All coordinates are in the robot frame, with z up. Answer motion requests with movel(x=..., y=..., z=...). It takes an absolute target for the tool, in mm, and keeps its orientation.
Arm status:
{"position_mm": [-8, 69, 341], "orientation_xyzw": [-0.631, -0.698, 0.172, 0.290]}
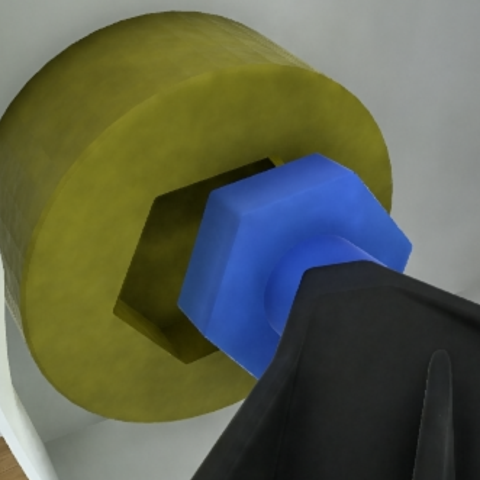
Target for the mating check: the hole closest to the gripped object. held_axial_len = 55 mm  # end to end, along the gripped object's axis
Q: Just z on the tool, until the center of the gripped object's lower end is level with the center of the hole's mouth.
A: movel(x=-8, y=69, z=333)
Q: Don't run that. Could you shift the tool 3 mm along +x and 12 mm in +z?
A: movel(x=-5, y=69, z=353)
